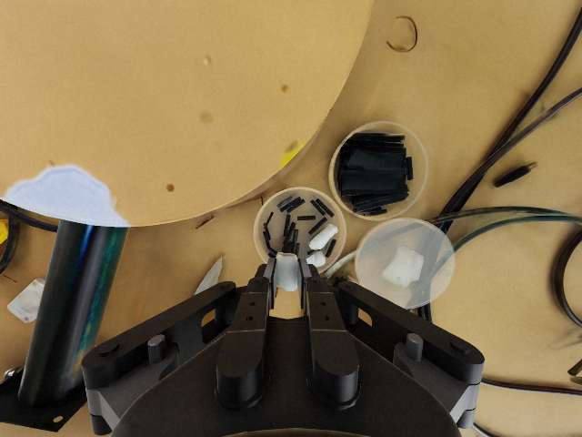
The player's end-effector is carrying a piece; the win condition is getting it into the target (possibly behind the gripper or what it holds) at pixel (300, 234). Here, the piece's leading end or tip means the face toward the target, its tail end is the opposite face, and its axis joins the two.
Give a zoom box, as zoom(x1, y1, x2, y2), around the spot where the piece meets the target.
zoom(190, 120, 440, 370)
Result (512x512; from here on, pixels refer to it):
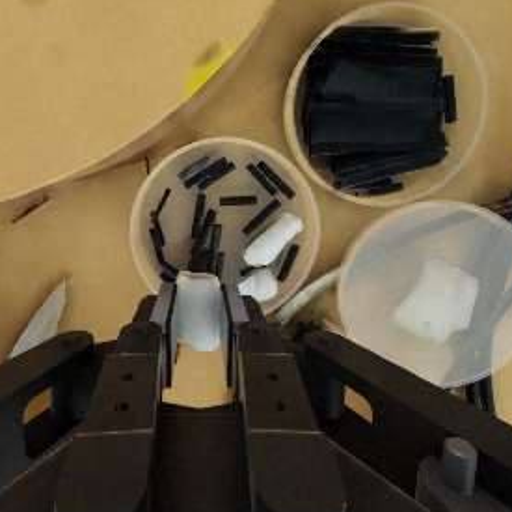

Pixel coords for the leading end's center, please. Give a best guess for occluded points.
(198, 307)

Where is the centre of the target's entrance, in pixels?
(225, 234)

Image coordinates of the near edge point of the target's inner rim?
(215, 141)

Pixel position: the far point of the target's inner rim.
(234, 320)

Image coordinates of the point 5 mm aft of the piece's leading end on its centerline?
(198, 312)

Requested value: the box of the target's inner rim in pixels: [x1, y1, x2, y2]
[132, 141, 316, 320]

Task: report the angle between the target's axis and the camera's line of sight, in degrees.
14 degrees

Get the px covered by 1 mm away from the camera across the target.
2.0

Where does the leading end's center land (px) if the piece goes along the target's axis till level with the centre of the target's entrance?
(198, 282)

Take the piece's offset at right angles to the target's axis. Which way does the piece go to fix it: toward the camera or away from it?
Toward the camera, 22 mm.

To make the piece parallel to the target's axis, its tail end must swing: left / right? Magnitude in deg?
0 degrees
